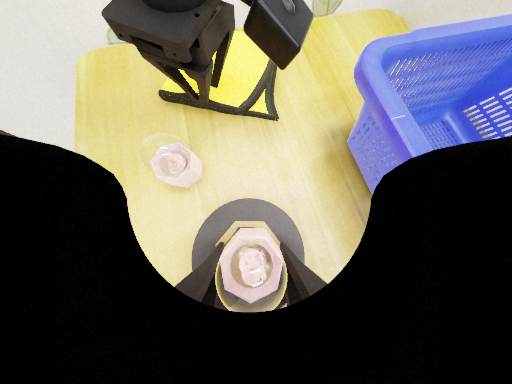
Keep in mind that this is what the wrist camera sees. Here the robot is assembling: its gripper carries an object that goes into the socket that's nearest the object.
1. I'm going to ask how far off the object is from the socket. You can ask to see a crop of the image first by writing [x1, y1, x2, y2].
[200, 190, 330, 320]
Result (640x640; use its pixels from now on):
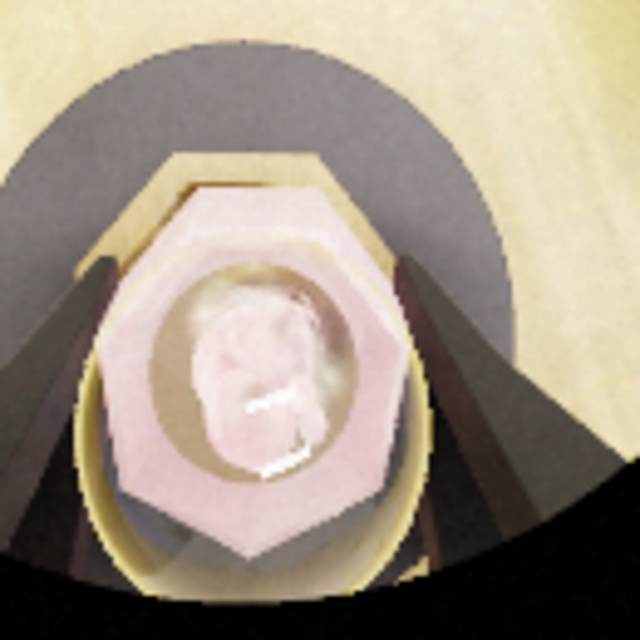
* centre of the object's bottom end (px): (256, 316)
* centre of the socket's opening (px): (241, 311)
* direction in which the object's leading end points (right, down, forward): [-0.03, 0.15, 0.99]
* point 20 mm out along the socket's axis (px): (241, 327)
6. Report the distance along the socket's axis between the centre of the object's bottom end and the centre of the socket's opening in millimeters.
Hard to tell when looking along the axis: probably 0 to 9 mm. A side view would settle it.
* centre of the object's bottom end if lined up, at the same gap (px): (241, 314)
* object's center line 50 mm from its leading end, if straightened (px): (264, 375)
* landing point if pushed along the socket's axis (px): (255, 313)
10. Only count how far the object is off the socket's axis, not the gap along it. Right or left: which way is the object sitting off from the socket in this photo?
right
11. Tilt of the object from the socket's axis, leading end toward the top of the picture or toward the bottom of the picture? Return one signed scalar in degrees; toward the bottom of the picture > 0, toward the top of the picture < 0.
-6
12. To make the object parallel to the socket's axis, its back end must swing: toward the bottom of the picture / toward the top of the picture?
up
